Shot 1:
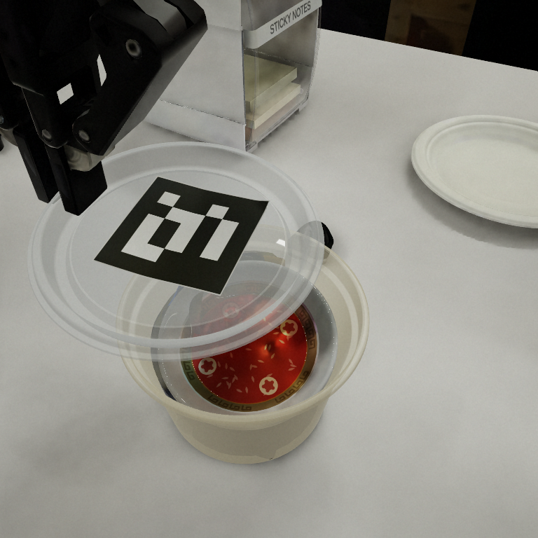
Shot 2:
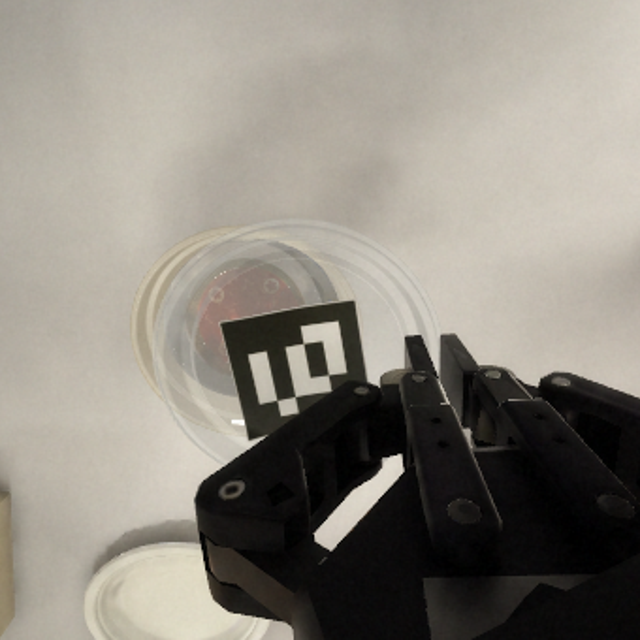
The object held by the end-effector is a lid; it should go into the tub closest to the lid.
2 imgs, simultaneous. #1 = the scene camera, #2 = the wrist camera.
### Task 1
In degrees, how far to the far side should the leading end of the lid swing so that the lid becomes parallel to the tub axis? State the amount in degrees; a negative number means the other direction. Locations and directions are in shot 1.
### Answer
-4
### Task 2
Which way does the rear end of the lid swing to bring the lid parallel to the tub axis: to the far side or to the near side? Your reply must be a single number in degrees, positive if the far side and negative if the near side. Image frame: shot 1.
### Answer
4
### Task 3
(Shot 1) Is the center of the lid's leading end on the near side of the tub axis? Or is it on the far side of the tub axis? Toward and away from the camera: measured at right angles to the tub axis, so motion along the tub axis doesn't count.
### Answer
Far side
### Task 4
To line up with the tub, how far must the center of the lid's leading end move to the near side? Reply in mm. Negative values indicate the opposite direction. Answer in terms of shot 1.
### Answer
13.0
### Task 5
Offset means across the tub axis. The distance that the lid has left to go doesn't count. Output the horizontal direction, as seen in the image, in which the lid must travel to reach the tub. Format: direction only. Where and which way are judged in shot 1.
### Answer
right
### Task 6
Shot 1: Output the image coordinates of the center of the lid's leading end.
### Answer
(181, 244)
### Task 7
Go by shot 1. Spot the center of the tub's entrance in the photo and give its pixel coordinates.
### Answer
(243, 305)
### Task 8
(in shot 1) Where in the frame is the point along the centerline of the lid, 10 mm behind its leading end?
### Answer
(179, 227)
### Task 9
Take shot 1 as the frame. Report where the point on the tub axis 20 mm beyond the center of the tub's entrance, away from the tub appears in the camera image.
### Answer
(241, 275)
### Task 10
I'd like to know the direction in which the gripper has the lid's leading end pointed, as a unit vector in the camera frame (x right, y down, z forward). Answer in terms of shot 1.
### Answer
[-0.04, 0.64, 0.77]
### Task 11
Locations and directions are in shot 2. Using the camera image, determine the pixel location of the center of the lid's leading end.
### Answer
(301, 358)
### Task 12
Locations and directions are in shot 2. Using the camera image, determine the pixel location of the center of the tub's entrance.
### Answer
(250, 341)
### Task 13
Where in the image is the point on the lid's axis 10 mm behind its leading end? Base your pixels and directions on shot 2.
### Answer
(299, 368)
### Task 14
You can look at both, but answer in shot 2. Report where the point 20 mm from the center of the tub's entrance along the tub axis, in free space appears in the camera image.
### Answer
(242, 359)
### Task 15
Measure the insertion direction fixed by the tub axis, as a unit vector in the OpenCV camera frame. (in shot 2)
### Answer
[-0.09, -0.31, 0.95]
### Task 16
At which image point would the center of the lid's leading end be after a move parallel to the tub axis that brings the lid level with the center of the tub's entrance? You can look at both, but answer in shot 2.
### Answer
(304, 332)
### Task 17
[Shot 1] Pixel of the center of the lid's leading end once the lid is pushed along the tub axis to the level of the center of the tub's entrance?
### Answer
(188, 290)
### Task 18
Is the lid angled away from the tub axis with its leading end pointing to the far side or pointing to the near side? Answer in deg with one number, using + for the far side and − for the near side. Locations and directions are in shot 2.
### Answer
1
